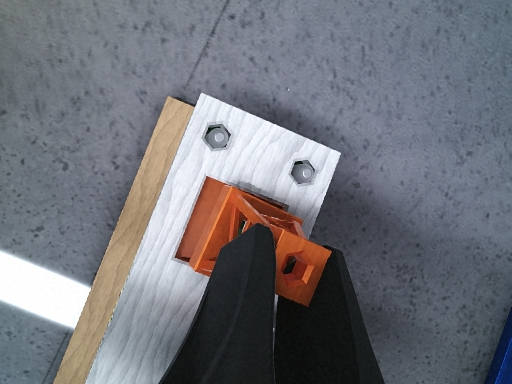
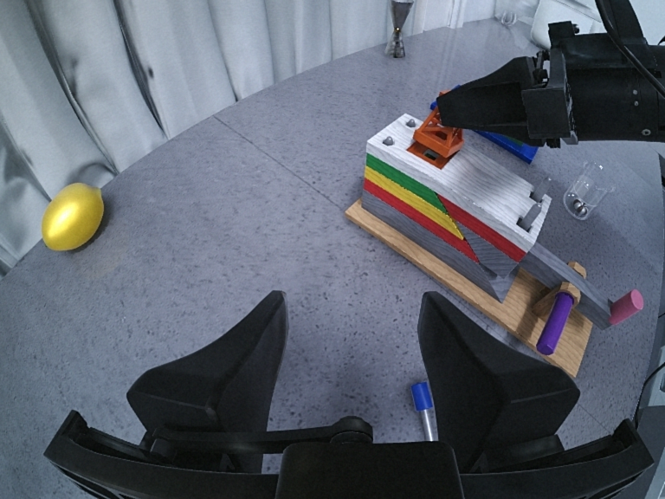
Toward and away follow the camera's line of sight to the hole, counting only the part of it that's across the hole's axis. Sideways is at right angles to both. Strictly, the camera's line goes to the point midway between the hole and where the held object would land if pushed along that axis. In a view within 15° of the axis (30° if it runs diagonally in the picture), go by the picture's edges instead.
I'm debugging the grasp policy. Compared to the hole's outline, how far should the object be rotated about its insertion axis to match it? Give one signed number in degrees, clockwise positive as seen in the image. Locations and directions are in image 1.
-3°
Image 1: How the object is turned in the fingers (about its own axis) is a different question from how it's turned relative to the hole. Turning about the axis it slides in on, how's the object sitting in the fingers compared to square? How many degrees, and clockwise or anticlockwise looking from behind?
2 degrees clockwise
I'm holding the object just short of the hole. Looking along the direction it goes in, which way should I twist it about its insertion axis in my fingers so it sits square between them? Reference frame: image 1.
Counterclockwise
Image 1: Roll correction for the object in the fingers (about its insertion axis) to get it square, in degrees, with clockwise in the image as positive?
-2°
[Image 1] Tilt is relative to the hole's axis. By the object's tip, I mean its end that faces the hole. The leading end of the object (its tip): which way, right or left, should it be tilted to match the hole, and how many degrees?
Right, 11°
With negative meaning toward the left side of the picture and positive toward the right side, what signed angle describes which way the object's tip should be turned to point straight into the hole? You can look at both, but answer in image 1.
+11°
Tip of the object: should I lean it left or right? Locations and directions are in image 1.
Right.
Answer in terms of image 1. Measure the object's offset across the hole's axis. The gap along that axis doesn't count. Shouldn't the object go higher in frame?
Yes
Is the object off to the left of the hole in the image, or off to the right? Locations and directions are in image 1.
It's off to the right.
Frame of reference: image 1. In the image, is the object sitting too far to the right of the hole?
Yes
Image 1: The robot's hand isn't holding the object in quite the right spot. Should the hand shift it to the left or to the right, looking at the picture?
It should shift it to the left.
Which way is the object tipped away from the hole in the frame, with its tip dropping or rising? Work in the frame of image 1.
rising
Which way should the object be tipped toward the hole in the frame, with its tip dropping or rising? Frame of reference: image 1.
dropping
